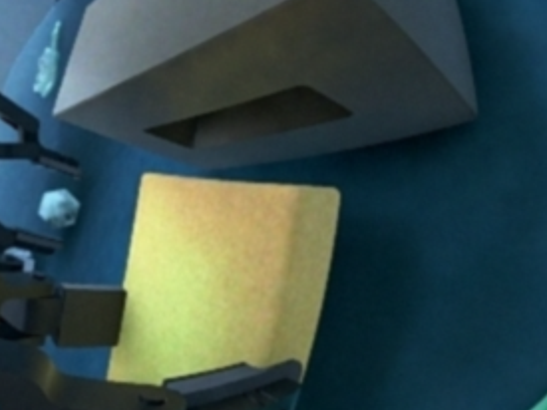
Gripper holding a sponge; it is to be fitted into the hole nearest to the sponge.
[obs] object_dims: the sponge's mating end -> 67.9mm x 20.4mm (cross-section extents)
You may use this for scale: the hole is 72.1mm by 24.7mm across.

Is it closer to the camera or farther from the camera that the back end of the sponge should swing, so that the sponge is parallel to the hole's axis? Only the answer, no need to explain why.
Closer
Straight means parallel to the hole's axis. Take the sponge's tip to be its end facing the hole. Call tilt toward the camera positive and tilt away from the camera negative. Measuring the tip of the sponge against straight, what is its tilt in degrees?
+10°
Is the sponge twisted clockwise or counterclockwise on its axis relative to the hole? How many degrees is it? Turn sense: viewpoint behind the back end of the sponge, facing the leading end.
0°
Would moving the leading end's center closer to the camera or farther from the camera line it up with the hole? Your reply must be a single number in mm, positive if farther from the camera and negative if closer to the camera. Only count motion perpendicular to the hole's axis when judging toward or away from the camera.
0
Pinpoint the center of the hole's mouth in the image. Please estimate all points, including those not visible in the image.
(234, 126)
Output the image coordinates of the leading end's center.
(227, 181)
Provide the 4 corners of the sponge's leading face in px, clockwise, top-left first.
(141, 171), (343, 187), (295, 184), (187, 178)
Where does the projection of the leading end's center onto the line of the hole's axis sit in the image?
(226, 181)
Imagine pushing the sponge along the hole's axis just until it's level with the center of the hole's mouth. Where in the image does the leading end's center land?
(234, 126)
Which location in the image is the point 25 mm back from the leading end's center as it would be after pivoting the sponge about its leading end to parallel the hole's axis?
(212, 265)
